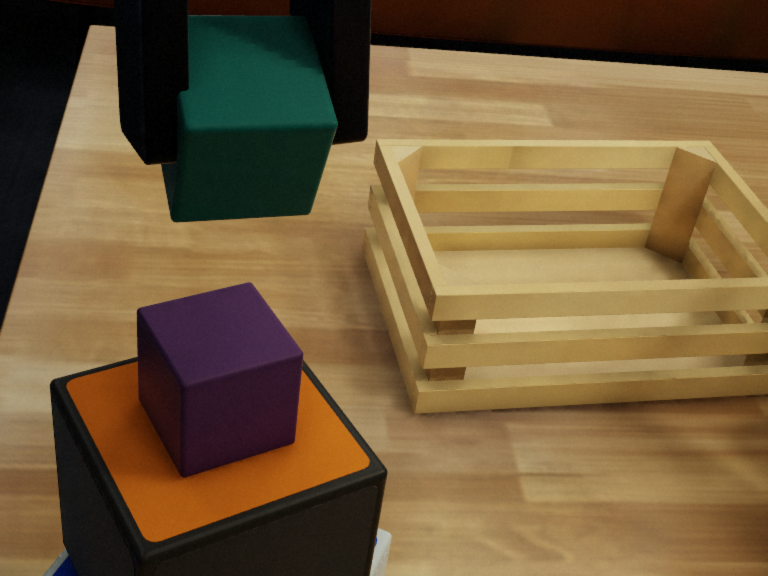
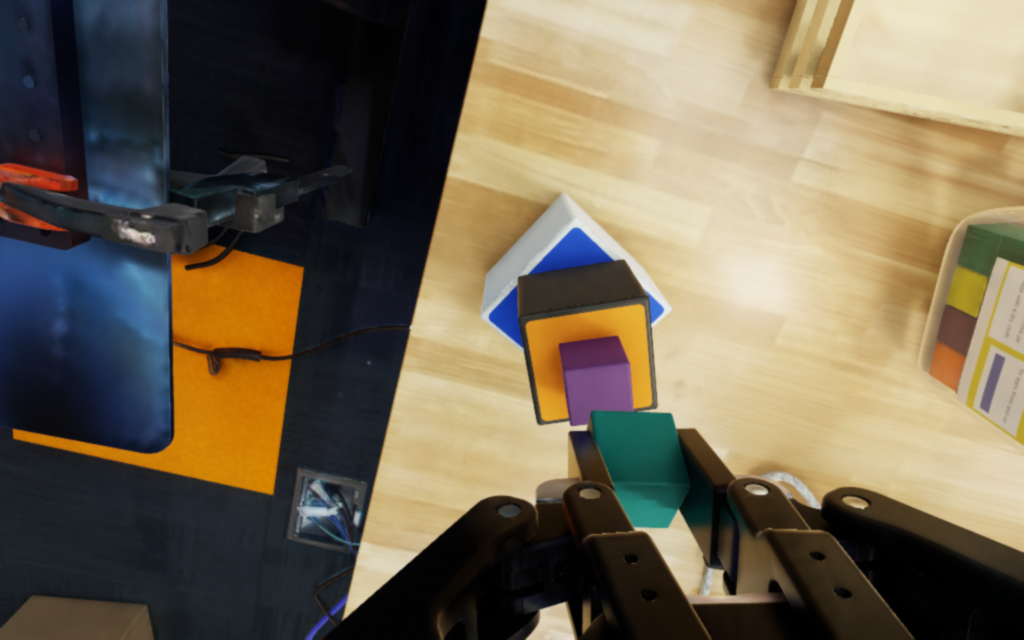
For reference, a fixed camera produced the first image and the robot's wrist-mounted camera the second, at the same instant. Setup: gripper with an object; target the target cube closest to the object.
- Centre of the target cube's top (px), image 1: x=219, y=329
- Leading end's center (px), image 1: x=230, y=165
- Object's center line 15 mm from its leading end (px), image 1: x=241, y=109
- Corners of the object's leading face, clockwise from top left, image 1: x=150, y=114, x=283, y=111, x=311, y=217, x=170, y=225
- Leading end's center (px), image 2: x=623, y=434
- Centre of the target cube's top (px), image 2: x=599, y=396
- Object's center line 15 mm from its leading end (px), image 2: x=631, y=476
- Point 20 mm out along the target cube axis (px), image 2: x=607, y=425
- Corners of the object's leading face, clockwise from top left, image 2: x=590, y=408, x=672, y=411, x=653, y=457, x=579, y=455
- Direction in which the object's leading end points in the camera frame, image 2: [0.00, -0.68, 0.73]
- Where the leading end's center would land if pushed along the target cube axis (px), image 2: x=607, y=382
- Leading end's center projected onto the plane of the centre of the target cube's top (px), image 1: x=224, y=309
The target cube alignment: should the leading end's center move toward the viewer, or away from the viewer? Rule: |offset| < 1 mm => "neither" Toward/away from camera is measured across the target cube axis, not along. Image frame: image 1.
Toward
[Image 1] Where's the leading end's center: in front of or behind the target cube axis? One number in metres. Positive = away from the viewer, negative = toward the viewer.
0.006
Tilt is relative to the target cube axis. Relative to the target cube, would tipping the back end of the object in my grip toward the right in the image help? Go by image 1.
No
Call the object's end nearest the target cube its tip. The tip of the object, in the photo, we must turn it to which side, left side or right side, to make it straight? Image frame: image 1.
right
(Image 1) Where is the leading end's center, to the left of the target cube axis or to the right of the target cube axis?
Right
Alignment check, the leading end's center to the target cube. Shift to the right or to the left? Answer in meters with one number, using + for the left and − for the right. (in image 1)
0.001
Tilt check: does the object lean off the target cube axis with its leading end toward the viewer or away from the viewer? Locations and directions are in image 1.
Away
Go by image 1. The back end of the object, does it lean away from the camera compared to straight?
No
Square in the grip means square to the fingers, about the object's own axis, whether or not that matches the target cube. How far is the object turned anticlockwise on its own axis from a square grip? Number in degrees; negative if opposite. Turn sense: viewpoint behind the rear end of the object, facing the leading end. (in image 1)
-4.9
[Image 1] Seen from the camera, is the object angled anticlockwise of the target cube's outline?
No
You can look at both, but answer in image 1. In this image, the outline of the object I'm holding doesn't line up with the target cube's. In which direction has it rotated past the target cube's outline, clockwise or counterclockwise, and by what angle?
Clockwise, 12.0°.
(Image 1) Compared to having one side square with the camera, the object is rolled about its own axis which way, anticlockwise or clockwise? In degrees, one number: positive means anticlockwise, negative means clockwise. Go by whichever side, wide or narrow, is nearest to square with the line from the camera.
18.5
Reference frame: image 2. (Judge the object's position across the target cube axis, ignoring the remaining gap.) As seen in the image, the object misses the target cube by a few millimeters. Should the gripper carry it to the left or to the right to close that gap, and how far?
To the left, 4 mm
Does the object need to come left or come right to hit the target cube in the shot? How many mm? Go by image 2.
Left, 4 mm
